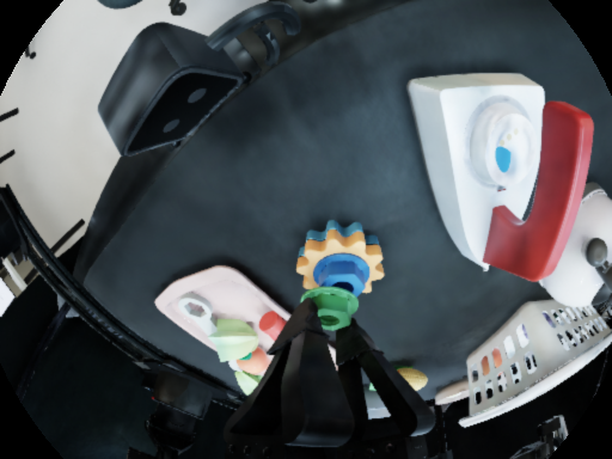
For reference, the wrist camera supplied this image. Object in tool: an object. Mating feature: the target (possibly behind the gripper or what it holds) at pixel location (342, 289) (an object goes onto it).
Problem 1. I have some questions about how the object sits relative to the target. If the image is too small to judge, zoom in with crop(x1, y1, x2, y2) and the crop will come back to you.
crop(280, 230, 400, 350)
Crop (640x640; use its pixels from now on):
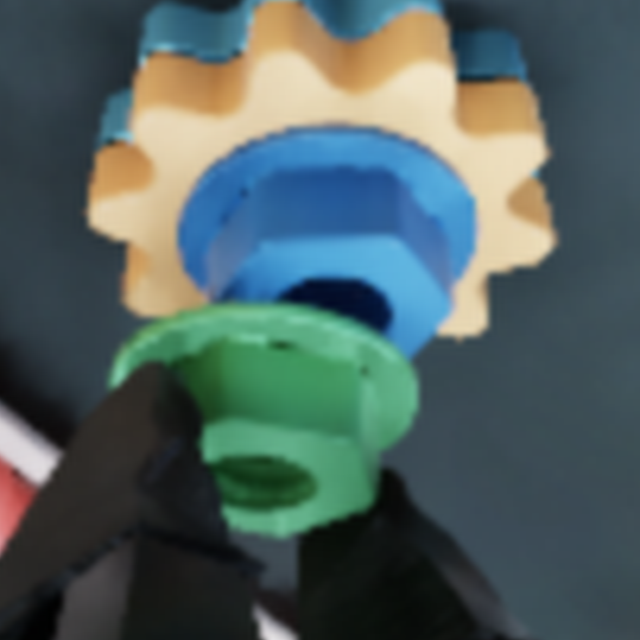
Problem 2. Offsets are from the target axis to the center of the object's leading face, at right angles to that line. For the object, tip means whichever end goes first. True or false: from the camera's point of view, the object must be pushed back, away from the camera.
False
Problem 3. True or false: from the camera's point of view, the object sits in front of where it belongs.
False
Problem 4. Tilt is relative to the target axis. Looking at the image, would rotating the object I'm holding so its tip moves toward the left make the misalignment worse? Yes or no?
No
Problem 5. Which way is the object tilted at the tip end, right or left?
Right
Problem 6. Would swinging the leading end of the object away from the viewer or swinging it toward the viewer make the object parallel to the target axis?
Away
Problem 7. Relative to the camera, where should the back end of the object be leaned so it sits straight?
Toward the camera
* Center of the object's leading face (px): (264, 387)
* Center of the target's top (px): (331, 317)
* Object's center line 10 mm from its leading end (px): (258, 464)
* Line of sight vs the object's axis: 58°
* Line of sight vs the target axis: 50°
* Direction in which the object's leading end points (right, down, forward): [0.13, -0.64, 0.76]
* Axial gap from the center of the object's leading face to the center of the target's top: 1.6 mm
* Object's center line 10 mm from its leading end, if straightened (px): (262, 461)
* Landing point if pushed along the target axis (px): (264, 376)
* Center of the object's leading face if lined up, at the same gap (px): (331, 328)
